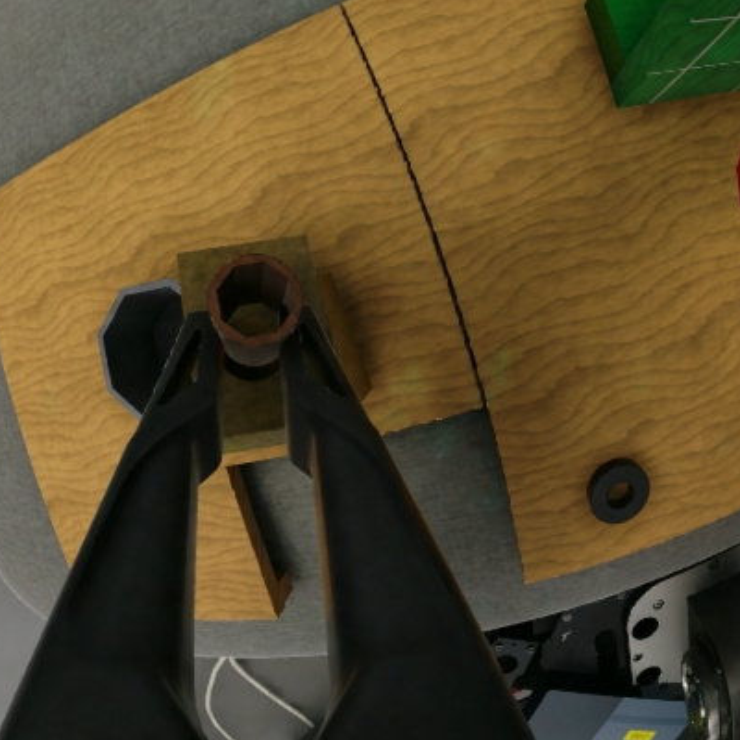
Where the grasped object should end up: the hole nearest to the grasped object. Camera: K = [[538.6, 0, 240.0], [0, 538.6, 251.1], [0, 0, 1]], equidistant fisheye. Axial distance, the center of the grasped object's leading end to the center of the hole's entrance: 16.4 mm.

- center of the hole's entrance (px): (252, 348)
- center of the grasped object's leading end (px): (254, 330)
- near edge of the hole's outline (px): (251, 381)
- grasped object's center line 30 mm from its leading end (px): (255, 298)
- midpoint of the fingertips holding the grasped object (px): (256, 312)
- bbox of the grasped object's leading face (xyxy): [218, 296, 290, 366]
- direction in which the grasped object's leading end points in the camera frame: [0.02, 0.31, 0.95]
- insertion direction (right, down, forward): [0.01, 0.50, 0.87]
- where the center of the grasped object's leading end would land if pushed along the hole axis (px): (253, 355)
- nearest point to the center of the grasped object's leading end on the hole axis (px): (252, 322)
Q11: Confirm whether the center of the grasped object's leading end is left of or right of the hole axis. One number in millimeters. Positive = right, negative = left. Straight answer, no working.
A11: 0.4
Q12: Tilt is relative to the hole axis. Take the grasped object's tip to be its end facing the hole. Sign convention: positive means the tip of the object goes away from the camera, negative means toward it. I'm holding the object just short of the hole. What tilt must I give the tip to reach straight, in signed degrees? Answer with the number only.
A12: -12
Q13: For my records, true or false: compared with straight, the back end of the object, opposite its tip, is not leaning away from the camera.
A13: True
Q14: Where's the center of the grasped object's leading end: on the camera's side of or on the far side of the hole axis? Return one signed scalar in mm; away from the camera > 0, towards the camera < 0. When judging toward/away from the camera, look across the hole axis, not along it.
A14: -1.9
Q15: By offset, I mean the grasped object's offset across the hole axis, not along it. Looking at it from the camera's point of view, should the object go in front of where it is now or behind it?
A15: behind
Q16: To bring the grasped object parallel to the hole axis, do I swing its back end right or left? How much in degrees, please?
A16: 0 degrees
